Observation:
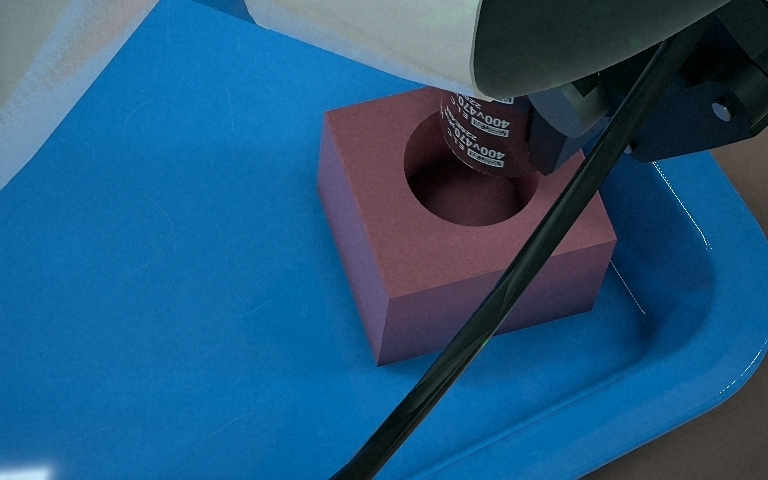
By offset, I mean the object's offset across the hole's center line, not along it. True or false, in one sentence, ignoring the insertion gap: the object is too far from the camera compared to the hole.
True, it is too far from the camera.

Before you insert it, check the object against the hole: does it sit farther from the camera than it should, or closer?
Farther

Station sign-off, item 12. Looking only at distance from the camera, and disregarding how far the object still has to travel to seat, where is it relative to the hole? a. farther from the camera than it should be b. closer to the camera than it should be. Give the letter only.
a

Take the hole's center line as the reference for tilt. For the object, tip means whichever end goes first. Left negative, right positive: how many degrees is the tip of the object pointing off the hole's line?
2°

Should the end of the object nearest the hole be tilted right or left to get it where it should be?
left

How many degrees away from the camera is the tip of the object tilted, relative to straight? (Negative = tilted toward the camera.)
3°

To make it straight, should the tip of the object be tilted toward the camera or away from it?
The tip should be tilted 3° toward the camera.

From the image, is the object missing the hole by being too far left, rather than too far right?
No

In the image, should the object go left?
Yes
